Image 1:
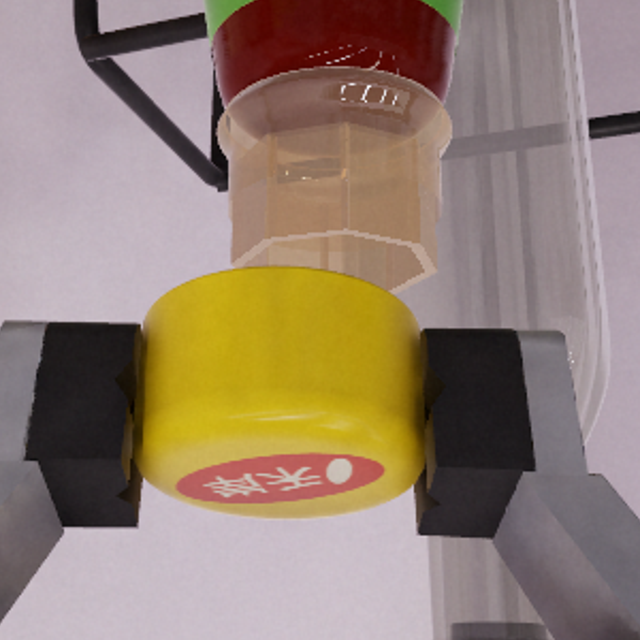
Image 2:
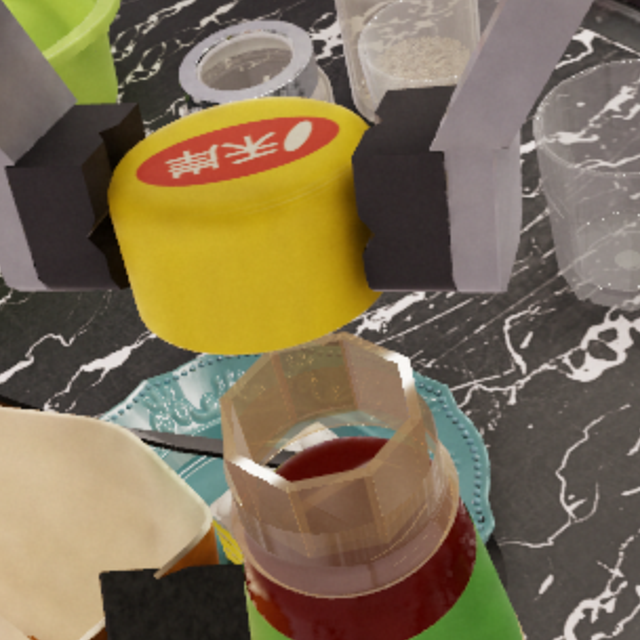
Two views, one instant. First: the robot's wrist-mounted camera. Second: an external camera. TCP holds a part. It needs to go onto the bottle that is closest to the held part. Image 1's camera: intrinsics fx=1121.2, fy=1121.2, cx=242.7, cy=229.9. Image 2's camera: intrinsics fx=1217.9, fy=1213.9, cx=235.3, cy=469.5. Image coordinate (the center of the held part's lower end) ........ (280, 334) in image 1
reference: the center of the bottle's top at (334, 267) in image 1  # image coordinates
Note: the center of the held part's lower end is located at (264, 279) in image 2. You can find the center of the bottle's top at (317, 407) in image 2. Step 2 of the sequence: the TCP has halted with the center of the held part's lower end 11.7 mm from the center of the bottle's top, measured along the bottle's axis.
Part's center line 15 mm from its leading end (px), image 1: (278, 461)
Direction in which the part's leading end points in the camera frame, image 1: [0.04, -0.84, 0.54]
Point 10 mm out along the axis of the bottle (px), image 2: (302, 351)
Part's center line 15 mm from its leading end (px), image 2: (241, 166)
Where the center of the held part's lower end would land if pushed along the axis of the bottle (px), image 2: (284, 346)
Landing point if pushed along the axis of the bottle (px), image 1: (281, 237)

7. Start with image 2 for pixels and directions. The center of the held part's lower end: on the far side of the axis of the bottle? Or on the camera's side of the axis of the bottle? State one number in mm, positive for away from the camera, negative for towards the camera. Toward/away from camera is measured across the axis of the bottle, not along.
+11.8

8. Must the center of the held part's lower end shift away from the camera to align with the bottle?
No

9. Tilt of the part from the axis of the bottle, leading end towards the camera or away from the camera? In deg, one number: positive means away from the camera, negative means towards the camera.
-10

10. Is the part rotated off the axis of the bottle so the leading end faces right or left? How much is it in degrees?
Left, 4°
